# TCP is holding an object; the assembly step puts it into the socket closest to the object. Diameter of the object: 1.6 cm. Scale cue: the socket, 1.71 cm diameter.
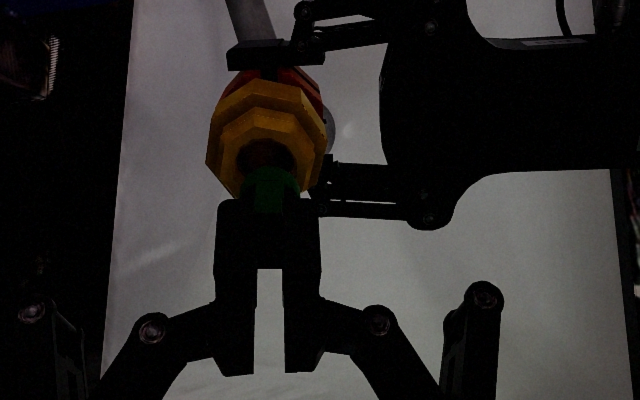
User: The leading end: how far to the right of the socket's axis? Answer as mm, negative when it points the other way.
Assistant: 2.1
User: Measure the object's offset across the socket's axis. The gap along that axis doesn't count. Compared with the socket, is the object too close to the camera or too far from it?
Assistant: Too far
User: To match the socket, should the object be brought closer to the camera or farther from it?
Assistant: Closer
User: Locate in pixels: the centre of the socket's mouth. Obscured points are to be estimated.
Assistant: (264, 168)
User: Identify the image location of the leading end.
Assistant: (270, 189)
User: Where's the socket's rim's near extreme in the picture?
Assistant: (266, 139)
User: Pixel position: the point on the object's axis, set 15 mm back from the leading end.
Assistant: (269, 216)
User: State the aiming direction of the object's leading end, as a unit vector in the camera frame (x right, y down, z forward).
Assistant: [-0.08, -0.46, 0.88]
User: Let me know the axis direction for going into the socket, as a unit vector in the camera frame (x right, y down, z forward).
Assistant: [-0.06, -0.47, 0.88]
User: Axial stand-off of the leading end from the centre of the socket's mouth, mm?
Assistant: 7.7 mm
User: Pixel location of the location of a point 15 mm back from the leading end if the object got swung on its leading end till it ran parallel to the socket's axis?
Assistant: (268, 216)
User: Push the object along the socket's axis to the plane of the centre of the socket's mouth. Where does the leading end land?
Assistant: (271, 177)
